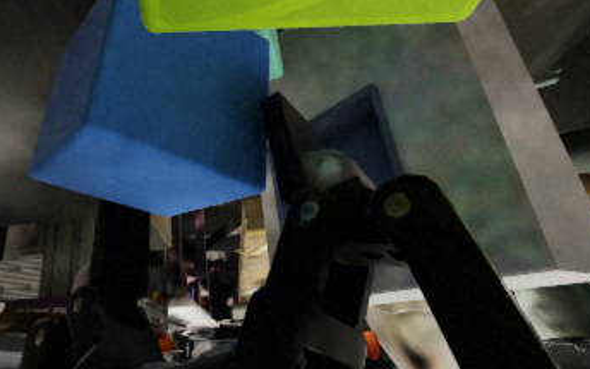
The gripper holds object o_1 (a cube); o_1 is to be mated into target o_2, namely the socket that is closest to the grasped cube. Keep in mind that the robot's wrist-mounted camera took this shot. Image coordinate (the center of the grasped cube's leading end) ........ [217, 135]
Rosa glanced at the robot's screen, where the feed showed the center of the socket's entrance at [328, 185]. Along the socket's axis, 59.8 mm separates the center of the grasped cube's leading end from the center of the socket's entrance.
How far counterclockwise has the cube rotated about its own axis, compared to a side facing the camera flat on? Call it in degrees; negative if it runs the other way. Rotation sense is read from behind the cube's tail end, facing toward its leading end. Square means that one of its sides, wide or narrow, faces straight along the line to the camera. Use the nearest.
28.3
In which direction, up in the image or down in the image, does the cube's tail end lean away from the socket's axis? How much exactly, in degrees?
7.8° up
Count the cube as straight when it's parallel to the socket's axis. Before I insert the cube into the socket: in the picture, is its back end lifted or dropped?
Lifted
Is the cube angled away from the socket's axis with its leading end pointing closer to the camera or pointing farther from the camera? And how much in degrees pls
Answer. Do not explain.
0.8° farther
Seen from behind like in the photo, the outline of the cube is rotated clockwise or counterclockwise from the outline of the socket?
clockwise
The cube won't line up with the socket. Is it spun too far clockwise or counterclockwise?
It's spun 6.3° too far clockwise.
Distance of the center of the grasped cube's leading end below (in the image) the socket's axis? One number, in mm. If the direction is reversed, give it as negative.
-11
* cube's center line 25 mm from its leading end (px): [159, 112]
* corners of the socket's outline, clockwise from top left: [273, 149], [372, 90], [413, 240], [289, 269]
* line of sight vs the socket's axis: 44.9°
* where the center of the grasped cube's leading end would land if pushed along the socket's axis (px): [335, 161]
